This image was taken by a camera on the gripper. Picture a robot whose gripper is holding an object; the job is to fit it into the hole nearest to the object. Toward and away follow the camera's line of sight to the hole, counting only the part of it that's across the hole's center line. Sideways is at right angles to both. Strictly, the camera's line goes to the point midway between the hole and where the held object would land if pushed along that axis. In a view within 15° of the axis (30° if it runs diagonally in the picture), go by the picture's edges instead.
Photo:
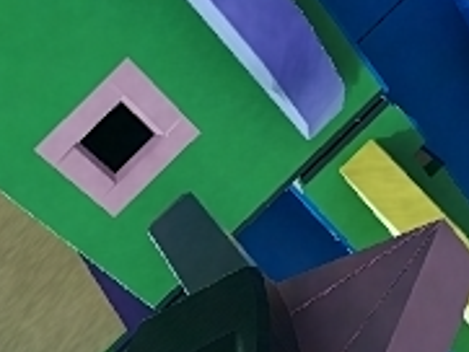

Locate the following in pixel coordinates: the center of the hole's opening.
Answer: [120, 140]
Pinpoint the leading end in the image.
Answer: [180, 221]
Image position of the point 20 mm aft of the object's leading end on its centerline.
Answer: [215, 268]
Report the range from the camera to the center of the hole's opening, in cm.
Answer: 19.5 cm
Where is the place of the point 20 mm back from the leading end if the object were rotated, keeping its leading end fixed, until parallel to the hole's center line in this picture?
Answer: [232, 285]
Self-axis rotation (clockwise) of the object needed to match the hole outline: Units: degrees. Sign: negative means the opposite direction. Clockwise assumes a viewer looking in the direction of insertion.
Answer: -1
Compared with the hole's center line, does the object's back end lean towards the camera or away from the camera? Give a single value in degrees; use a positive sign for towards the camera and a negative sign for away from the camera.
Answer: 14
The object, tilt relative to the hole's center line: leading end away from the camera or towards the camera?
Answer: away
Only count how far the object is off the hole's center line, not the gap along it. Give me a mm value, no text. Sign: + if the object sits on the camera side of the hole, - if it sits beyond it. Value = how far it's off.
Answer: -3.0
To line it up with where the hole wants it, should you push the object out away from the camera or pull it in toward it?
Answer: Pull in
